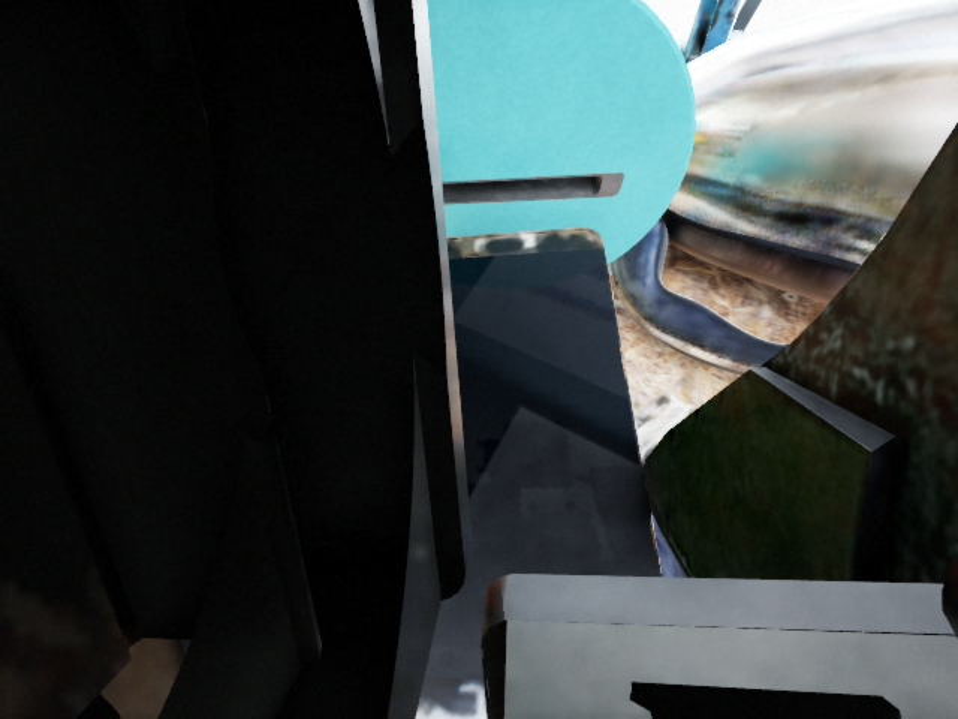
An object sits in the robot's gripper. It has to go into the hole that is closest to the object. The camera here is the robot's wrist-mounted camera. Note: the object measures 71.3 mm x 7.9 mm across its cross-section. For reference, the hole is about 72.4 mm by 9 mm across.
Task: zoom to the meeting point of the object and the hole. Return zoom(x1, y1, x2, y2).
zoom(200, 70, 710, 580)
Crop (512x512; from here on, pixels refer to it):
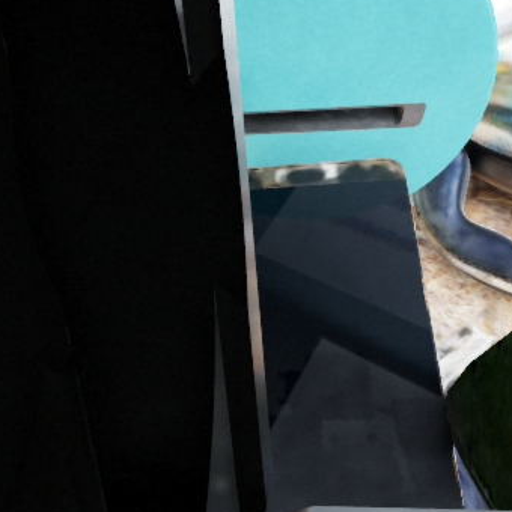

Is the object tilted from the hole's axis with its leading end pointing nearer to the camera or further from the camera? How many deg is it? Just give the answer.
nearer, 1 degree

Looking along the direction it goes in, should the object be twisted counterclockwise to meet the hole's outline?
No.

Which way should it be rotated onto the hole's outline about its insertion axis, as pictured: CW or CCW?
CW

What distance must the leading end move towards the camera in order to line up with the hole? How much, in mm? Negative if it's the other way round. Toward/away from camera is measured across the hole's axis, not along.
5.2

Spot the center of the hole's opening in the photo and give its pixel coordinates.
(311, 120)

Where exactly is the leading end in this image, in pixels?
(308, 169)

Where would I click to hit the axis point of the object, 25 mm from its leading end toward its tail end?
(309, 220)

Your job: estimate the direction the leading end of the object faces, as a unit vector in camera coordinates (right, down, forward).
[0.01, -0.89, 0.45]

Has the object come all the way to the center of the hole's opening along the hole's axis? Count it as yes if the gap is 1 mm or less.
no

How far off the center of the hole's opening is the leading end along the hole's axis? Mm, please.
21.5 mm

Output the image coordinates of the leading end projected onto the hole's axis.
(312, 158)

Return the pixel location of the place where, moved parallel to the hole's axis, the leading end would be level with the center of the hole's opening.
(307, 131)
